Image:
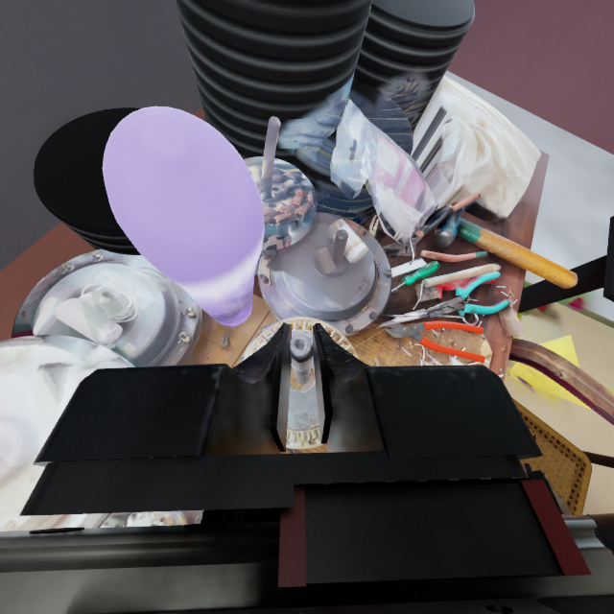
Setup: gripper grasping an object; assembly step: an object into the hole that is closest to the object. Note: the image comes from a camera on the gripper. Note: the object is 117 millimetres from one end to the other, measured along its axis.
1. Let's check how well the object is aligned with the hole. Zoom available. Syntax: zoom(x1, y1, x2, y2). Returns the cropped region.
zoom(240, 330, 340, 430)
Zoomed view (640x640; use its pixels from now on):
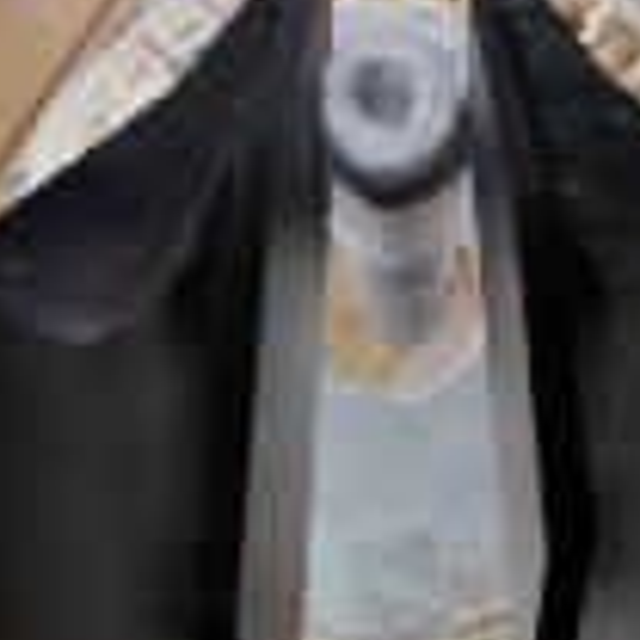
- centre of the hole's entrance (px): (400, 304)
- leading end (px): (404, 300)
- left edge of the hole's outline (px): (312, 303)
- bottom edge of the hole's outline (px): (400, 397)
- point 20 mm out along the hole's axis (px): (416, 298)
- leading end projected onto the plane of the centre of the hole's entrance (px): (401, 302)

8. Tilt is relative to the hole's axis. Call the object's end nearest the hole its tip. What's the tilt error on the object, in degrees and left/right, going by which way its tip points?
7° right

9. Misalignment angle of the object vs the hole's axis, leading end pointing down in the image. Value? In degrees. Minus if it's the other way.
6

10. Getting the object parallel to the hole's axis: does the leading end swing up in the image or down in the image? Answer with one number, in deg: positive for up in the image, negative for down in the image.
6
